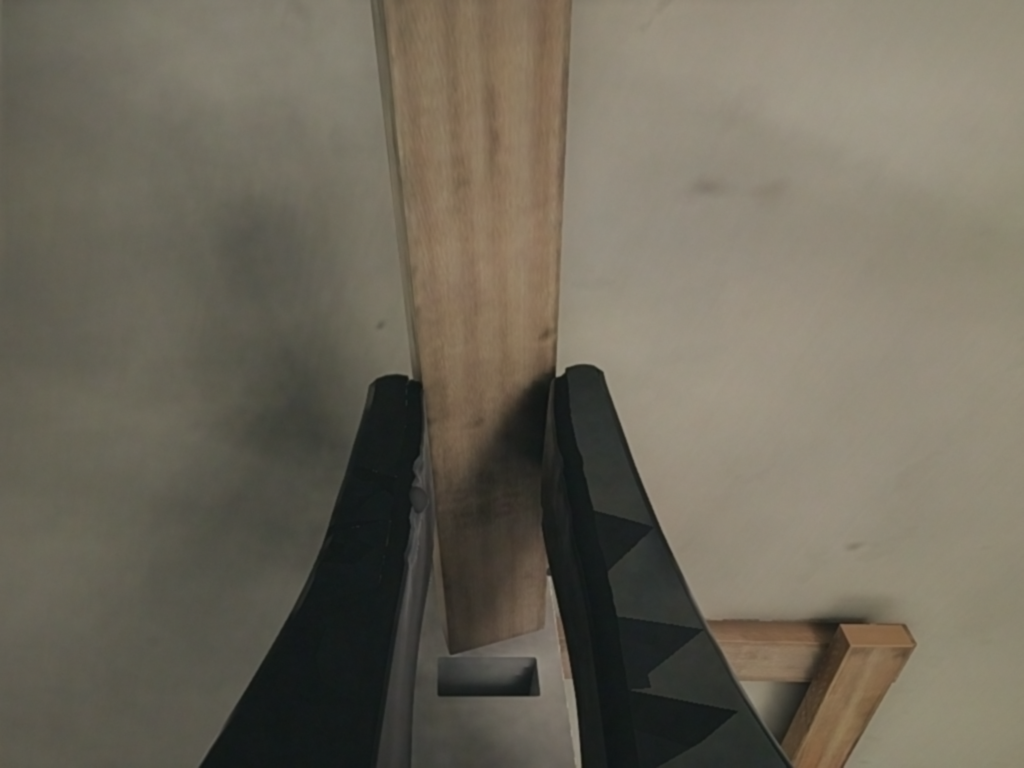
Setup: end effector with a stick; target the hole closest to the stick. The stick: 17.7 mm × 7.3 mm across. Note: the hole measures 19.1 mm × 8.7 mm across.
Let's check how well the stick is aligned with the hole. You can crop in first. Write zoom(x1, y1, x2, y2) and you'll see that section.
zoom(200, 218, 750, 768)
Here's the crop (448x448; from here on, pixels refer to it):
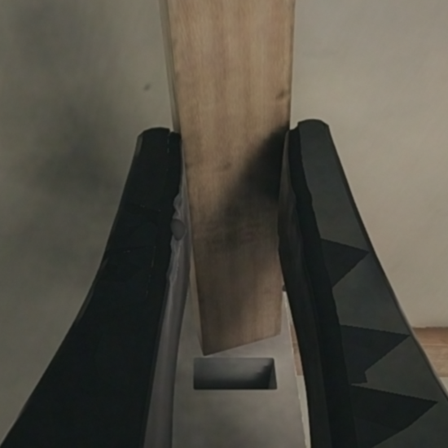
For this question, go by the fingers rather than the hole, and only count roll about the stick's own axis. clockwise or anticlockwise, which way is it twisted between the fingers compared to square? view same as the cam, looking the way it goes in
anticlockwise
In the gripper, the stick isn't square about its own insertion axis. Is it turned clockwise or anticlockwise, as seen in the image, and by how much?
anticlockwise, 16°
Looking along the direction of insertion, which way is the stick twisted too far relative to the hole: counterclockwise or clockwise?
counterclockwise
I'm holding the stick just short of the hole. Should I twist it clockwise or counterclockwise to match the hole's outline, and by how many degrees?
Clockwise, 14 degrees.
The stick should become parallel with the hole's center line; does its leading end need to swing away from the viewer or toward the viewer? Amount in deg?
toward, 8°
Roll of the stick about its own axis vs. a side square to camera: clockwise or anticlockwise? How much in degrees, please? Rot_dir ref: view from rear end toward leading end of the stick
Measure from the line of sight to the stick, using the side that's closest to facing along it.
anticlockwise, 15°
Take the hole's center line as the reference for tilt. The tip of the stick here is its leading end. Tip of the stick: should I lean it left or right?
Left.
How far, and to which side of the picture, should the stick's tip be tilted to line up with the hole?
5° to the left
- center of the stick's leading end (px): (238, 332)
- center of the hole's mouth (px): (234, 373)
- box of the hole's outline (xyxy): [193, 357, 277, 389]
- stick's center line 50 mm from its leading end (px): (233, 170)
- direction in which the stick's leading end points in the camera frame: [0.00, 0.75, 0.66]
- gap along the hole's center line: 14.3 mm
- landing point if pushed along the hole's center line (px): (233, 373)
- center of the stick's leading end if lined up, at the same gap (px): (240, 332)
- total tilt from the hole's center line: 10°
